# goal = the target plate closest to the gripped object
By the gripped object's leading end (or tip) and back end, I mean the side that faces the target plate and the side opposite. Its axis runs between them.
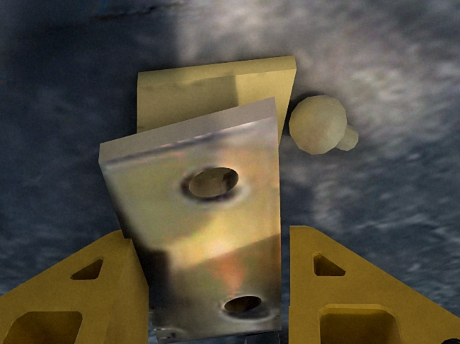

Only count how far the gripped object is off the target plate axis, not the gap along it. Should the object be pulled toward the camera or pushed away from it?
pushed
